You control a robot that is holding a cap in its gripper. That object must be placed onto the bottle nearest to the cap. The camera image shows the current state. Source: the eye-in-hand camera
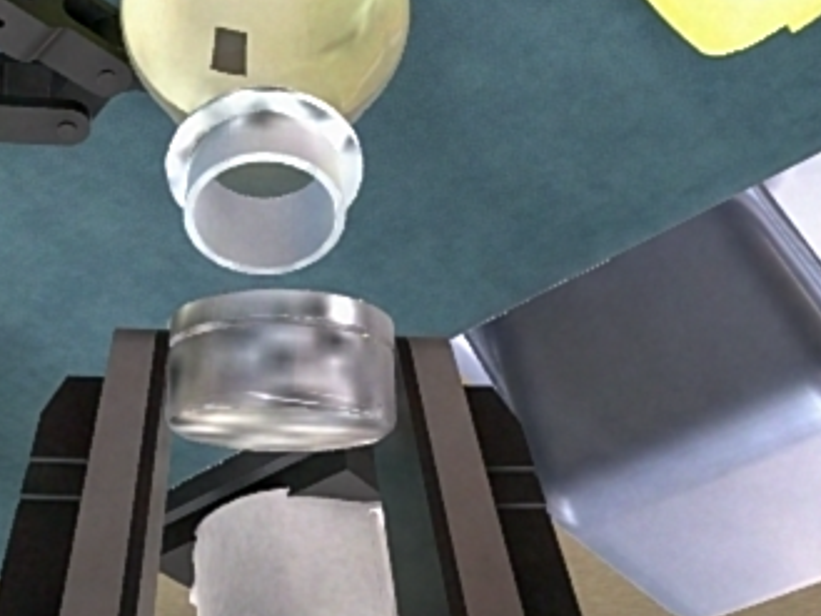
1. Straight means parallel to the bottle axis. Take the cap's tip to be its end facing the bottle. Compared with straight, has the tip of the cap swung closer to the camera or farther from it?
closer
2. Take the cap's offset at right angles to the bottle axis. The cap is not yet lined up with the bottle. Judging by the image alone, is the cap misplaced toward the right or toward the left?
Toward the right
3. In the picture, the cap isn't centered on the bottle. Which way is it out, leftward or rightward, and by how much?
Rightward, 1.9 mm
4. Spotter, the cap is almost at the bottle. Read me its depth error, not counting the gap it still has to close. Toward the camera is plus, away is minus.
+3.9 mm
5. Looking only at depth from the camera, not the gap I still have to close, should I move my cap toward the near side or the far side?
Toward the far side.
